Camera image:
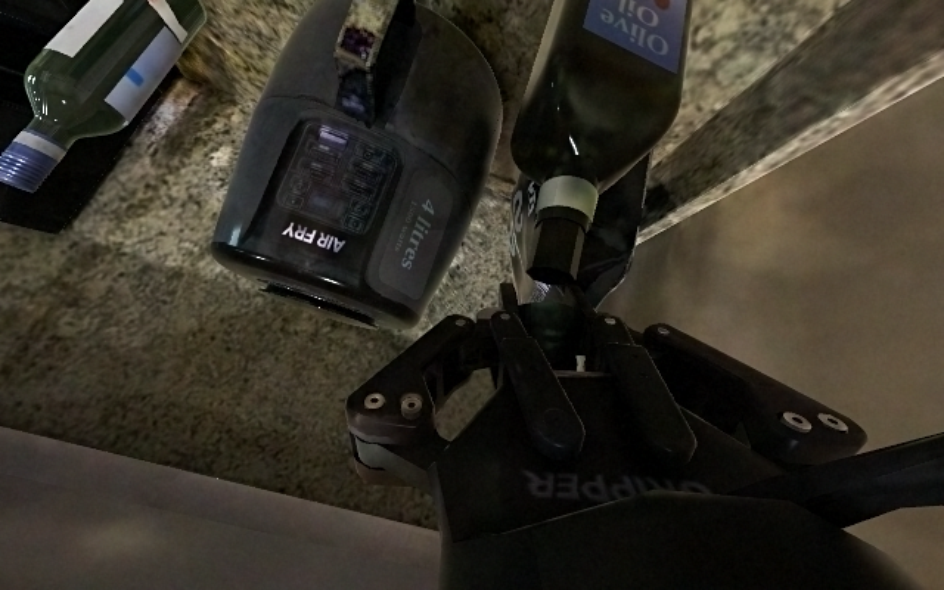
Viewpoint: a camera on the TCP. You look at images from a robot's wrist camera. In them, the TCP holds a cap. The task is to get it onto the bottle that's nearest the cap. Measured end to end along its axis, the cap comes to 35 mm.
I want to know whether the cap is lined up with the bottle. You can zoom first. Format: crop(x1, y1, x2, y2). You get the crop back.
crop(470, 240, 620, 390)
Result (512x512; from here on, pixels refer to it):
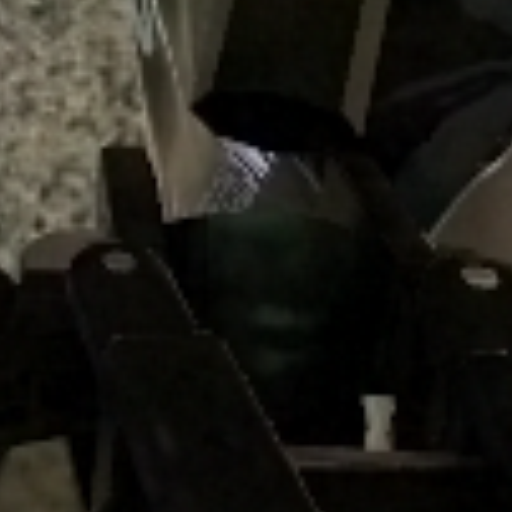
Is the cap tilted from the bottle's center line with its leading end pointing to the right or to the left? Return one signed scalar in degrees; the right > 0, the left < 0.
-13.3
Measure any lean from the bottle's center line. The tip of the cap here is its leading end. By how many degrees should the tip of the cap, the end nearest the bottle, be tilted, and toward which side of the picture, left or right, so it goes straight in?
13.3° to the right
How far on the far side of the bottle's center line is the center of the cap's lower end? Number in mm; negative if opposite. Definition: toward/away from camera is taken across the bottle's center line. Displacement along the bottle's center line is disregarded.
3.4
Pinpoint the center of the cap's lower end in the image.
x=246, y=242
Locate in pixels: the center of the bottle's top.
x=272, y=123
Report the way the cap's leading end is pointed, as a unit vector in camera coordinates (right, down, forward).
[0.05, -0.95, 0.32]
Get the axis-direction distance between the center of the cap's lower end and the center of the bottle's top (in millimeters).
18.1
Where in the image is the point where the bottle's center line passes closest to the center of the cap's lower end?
x=246, y=236
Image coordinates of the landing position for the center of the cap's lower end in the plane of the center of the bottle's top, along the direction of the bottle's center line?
x=271, y=131
